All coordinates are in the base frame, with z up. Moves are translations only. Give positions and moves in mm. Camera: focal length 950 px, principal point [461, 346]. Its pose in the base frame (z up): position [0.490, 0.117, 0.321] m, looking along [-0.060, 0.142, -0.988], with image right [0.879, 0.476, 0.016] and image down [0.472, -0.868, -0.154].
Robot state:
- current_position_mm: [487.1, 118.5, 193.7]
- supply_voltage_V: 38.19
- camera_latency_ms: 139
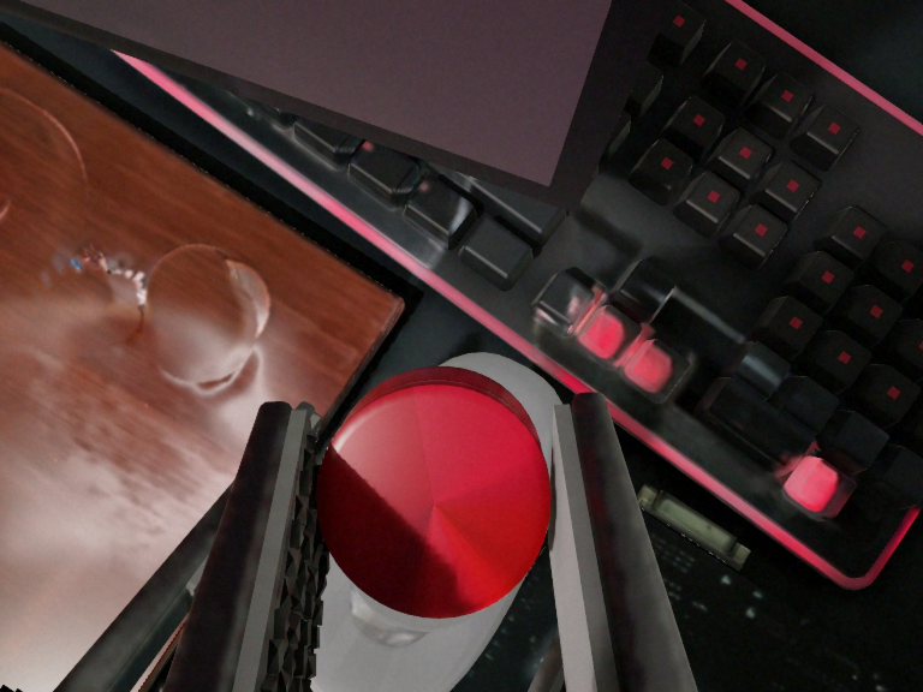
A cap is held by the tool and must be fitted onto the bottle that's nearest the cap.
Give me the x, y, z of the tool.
[487.1, 118.5, 193.7]
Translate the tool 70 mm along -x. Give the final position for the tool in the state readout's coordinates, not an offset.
[417.1, 118.5, 193.7]
